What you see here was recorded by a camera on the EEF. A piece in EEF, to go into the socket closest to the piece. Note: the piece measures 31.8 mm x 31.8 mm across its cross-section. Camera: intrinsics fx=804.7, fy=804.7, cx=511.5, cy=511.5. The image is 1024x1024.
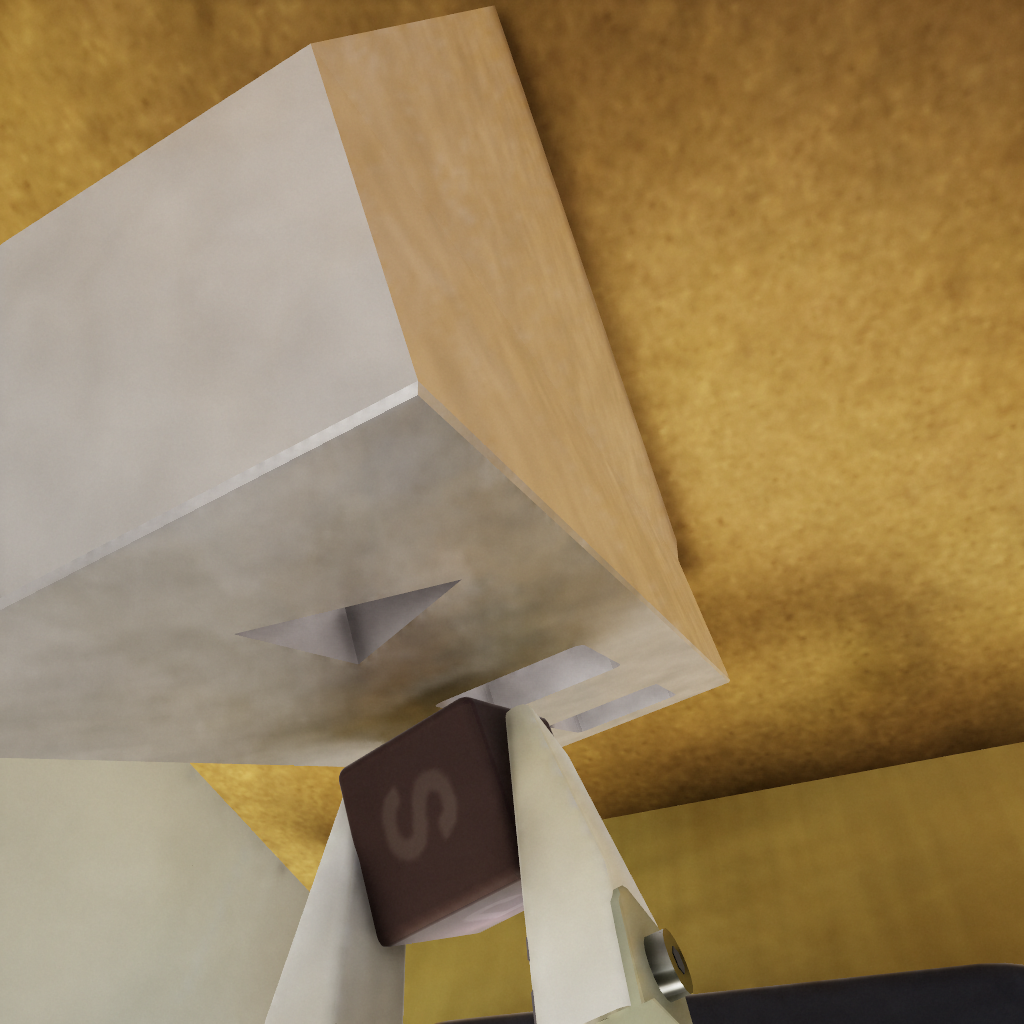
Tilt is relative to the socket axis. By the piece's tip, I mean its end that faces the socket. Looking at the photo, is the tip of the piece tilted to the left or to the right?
To the left.
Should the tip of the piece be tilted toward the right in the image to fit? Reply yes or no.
yes
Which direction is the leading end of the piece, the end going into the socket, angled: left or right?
left
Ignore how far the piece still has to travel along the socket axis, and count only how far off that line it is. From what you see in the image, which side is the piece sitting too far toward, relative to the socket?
The left
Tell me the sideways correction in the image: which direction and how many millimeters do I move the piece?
Right, 20.2 mm
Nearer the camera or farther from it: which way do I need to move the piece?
Farther from it.
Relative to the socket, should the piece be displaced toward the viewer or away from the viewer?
Away from the viewer
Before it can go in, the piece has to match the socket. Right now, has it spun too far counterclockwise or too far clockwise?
counterclockwise
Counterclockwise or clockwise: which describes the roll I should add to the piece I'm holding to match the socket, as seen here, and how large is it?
Clockwise, 7°.
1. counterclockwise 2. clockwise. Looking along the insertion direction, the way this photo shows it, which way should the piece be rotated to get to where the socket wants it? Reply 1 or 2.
2
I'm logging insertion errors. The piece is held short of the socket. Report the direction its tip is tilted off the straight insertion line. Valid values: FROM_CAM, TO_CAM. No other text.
FROM_CAM
